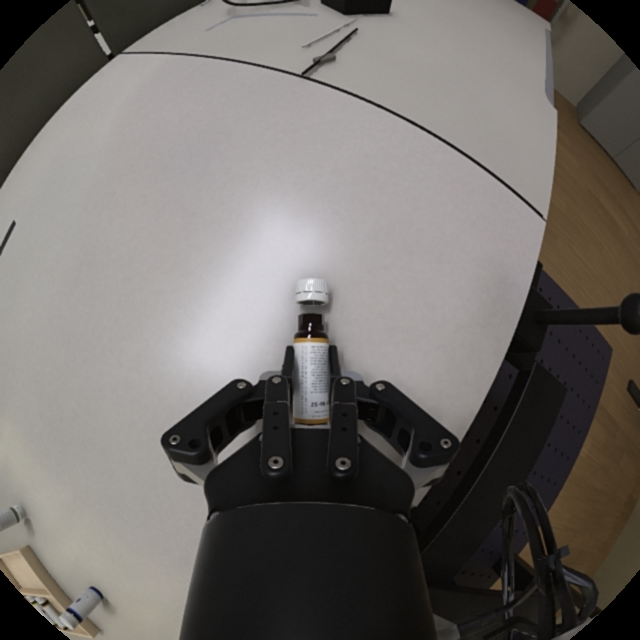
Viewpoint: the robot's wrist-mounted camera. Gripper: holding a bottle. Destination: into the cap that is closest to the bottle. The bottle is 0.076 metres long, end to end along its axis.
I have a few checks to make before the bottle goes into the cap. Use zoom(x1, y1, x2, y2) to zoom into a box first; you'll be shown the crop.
zoom(250, 270, 400, 420)
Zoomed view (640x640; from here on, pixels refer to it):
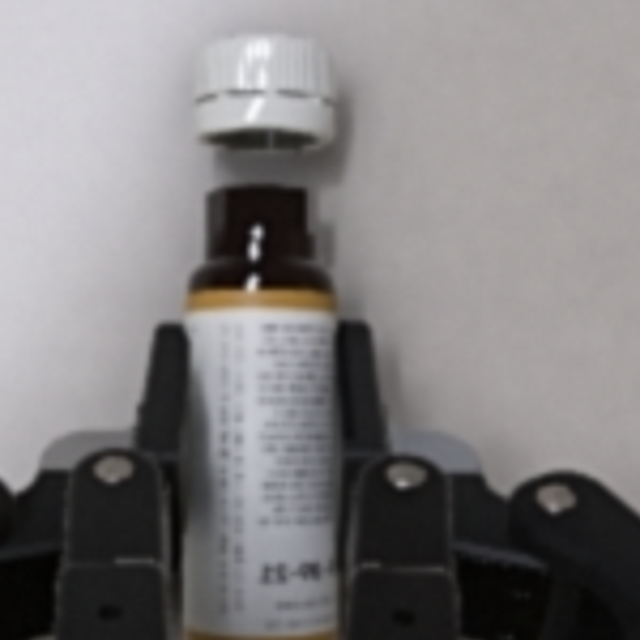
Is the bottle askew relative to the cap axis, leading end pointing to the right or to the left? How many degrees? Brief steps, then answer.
Leading end at (262, 194)
50 mm back along its center line: (260, 510)
If it were straight, that would be at (258, 508)
The difference has a component of 1.8 px to the right
At about 6.38 px/mm, that's 1.8 / 6.38 = 0.3 mm
Its back end leans asin(0.3 / 50) = 0° that way
Final answer: 0°
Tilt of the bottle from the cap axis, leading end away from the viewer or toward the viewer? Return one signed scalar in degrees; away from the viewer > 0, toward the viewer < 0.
2
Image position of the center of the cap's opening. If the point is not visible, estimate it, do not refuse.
(263, 140)
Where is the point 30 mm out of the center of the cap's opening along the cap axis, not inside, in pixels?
(261, 326)
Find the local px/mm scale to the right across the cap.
6.2
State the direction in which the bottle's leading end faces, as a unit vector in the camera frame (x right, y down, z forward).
[0.00, -0.99, 0.17]
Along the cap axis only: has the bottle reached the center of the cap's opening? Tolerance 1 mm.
No
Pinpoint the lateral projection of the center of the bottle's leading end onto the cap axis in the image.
(263, 194)
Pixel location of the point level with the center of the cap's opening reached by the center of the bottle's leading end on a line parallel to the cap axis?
(263, 139)
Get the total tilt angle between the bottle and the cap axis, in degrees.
2°
